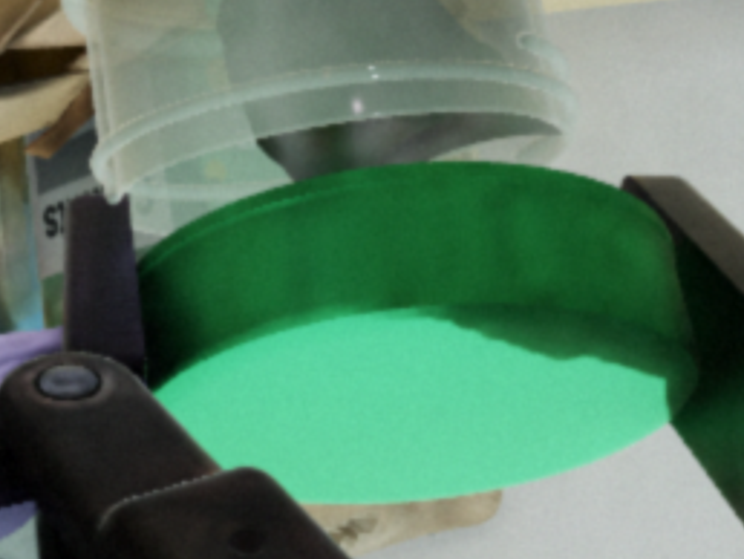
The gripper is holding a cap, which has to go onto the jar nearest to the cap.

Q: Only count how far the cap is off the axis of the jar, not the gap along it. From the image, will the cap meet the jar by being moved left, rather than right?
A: Yes
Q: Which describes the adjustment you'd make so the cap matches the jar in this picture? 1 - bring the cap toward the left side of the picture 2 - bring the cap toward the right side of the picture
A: 1
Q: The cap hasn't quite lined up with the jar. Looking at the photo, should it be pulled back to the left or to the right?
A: It should be pulled back to the left.
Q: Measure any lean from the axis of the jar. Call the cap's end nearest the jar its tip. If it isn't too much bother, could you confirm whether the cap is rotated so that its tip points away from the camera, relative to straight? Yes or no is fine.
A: Yes
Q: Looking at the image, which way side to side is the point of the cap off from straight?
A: Right
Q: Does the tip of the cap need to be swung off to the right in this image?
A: No.
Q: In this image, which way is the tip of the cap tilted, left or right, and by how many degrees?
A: Right, 2 degrees
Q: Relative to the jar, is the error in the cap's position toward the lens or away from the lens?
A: Away from the lens
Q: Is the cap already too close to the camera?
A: No
